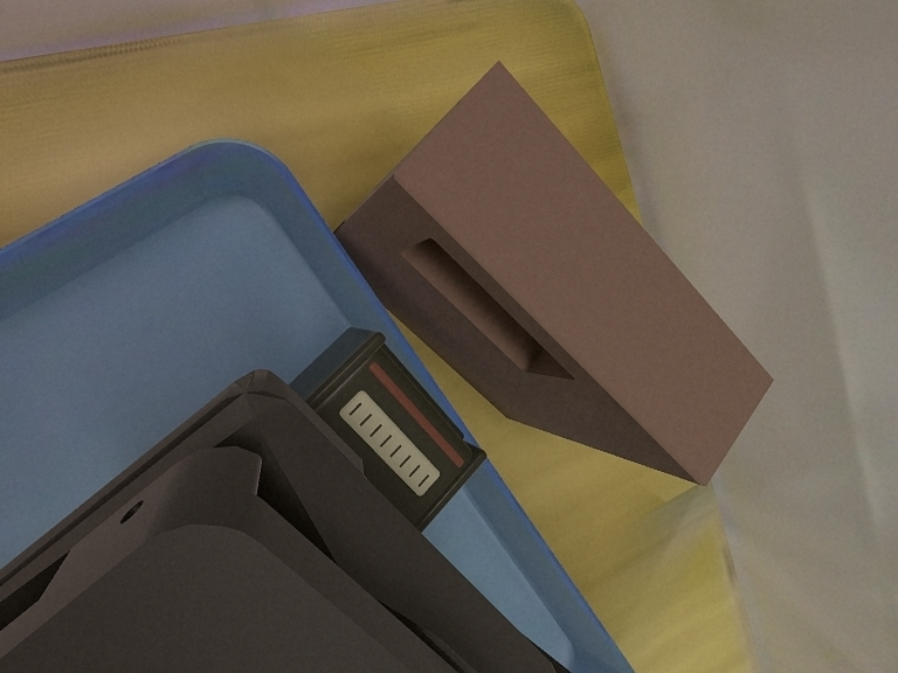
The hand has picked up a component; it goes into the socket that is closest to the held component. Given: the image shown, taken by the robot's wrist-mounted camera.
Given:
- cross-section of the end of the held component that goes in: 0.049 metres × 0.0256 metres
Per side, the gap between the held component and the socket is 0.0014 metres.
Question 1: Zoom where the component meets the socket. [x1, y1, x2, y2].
[340, 120, 700, 480]
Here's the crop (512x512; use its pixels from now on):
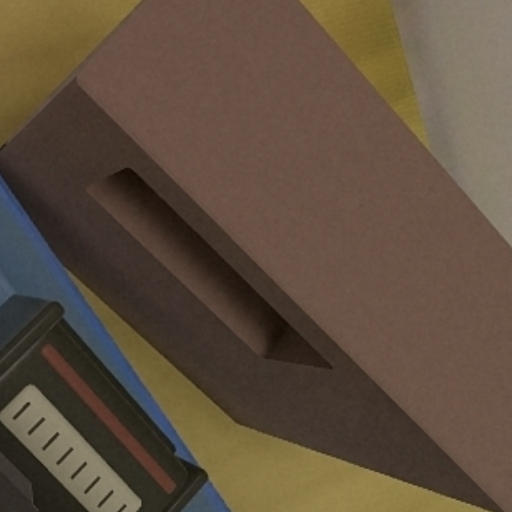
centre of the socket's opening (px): (204,275)
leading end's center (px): (116,379)
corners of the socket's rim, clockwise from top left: (82,187), (129,166), (336,370), (260,357)
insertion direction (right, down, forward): [0.62, -0.76, 0.22]
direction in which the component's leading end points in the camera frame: [0.67, -0.68, 0.29]
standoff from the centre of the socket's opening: 23.4 mm
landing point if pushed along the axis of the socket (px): (187,292)

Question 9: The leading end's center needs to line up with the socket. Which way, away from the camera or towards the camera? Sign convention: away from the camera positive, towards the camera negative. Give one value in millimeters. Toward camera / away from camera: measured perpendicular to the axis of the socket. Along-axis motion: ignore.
-17.4

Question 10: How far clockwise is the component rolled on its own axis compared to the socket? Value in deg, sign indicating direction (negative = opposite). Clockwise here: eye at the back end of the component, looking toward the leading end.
7

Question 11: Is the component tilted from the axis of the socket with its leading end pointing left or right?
right

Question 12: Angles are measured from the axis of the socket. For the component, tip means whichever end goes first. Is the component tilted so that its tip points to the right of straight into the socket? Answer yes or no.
yes

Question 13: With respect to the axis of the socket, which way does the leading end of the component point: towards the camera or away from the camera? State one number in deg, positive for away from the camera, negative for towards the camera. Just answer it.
4

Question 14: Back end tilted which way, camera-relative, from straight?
Toward the camera.
